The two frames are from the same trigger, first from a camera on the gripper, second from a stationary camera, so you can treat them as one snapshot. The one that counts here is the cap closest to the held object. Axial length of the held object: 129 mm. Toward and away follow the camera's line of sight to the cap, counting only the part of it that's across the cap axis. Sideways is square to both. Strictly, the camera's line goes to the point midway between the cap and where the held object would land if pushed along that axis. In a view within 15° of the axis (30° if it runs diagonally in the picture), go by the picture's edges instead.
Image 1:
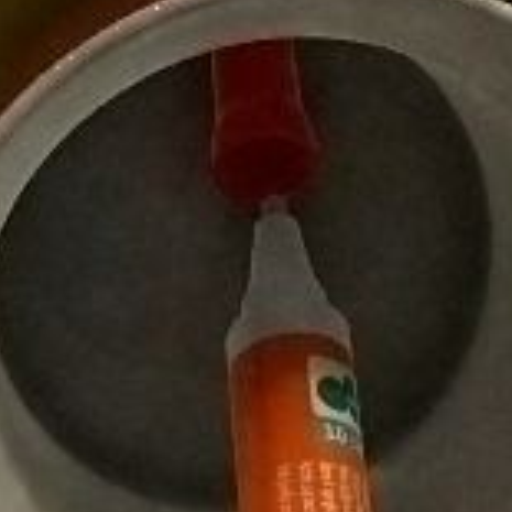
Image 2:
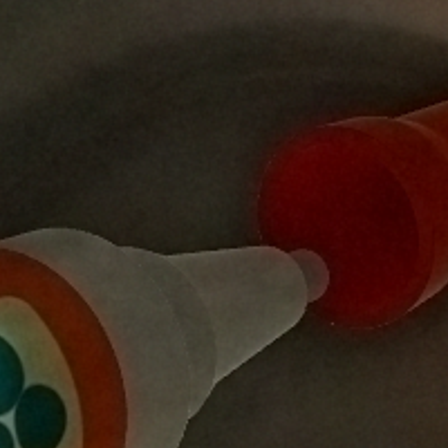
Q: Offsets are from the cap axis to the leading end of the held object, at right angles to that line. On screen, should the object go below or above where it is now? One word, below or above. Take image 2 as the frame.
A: above
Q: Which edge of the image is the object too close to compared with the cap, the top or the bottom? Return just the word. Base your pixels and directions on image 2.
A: bottom
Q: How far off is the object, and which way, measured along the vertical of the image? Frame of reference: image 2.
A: 1.9 mm toward the bottom
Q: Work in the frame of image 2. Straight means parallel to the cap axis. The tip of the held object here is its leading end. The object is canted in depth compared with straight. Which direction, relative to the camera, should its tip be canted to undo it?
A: Toward the camera
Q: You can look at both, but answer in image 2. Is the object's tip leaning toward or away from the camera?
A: It's leaning away from the camera.
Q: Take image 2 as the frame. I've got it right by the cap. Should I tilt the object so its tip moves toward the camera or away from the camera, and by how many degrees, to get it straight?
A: Tip toward the camera, 2°
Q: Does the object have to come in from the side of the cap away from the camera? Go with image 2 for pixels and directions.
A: Yes
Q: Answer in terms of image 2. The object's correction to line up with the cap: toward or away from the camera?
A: Toward
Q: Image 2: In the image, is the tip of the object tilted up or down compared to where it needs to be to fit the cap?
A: down
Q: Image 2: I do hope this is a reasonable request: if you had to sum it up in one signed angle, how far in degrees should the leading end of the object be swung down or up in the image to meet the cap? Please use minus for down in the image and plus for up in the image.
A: +3°
